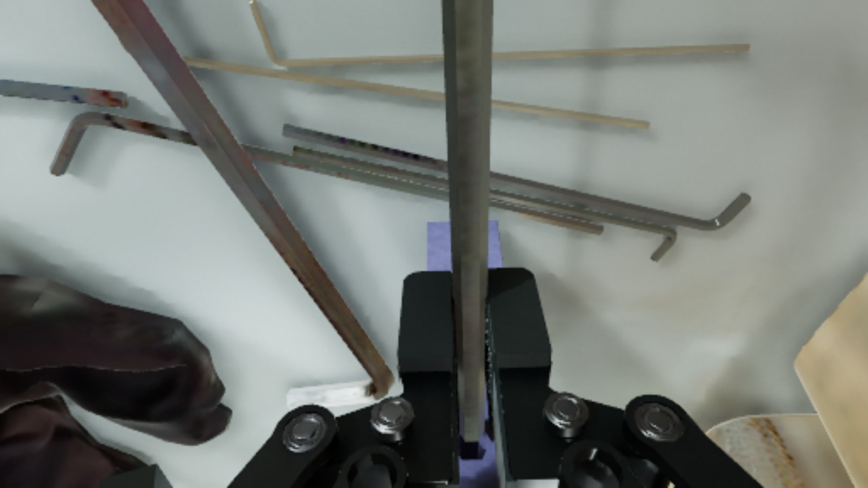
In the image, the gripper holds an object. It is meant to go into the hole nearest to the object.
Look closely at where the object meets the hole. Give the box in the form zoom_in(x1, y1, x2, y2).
zoom_in(410, 318, 580, 488)
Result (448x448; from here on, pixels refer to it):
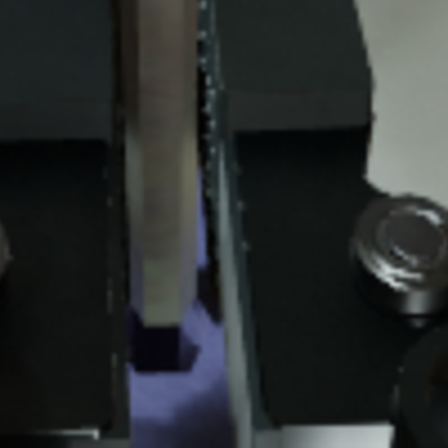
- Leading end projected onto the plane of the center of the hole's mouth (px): (160, 324)
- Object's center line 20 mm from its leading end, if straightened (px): (167, 166)
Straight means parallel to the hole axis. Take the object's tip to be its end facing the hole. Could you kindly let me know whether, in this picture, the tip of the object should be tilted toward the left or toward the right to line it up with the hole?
The tip should be tilted toward the left.
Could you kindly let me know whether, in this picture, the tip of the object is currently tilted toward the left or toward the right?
The tip is tilted toward the right.
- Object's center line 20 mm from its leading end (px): (159, 135)
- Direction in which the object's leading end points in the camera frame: [0.05, 0.77, 0.63]
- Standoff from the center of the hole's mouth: 4 mm
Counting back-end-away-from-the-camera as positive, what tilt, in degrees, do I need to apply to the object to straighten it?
-7 degrees
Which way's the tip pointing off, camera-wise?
Toward the camera.
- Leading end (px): (161, 300)
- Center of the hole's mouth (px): (160, 325)
